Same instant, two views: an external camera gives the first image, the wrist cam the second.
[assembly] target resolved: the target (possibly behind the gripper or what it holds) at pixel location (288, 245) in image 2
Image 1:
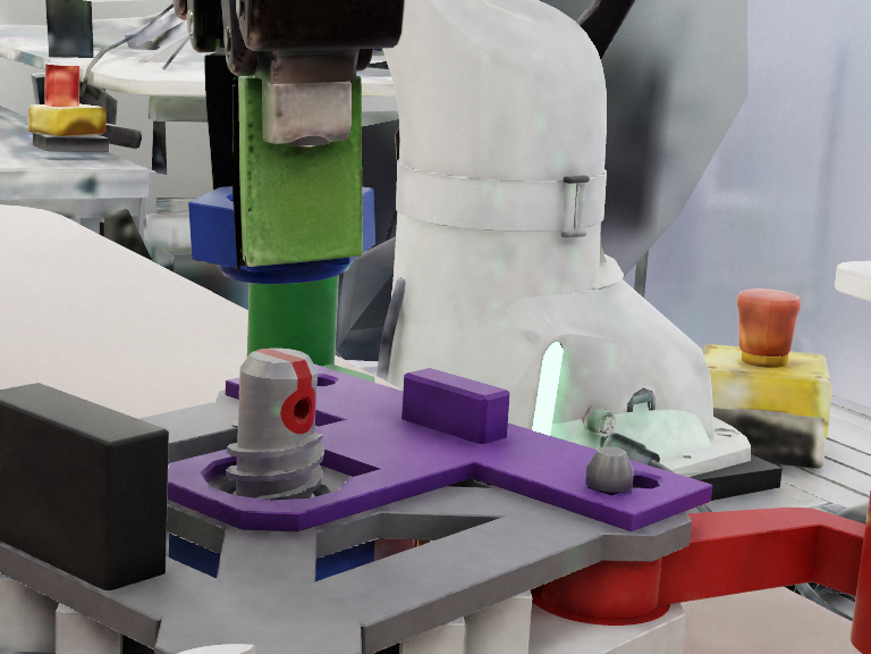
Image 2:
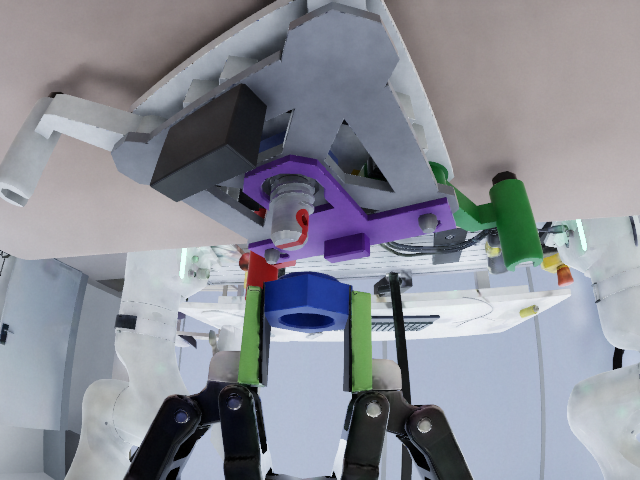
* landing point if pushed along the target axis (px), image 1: (283, 344)
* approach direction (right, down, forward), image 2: [0.03, -0.91, 0.42]
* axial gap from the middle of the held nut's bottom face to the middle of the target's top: 16 mm
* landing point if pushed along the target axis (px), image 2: (309, 248)

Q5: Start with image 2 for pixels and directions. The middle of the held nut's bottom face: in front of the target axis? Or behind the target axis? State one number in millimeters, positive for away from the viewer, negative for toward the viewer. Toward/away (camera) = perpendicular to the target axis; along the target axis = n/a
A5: 2

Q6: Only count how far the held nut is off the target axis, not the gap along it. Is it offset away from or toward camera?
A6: Away
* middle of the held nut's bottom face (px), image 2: (308, 284)
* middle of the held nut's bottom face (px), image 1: (285, 270)
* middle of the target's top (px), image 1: (279, 355)
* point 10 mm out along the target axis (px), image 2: (287, 267)

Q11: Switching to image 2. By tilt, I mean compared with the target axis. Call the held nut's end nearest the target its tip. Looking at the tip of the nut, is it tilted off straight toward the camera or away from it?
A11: Away
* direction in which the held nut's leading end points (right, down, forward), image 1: [0.03, 0.97, 0.25]
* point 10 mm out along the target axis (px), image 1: (281, 307)

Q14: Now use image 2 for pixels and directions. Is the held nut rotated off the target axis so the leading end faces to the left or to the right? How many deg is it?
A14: 0°

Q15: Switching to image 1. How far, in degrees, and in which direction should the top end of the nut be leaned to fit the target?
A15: 5° to the right
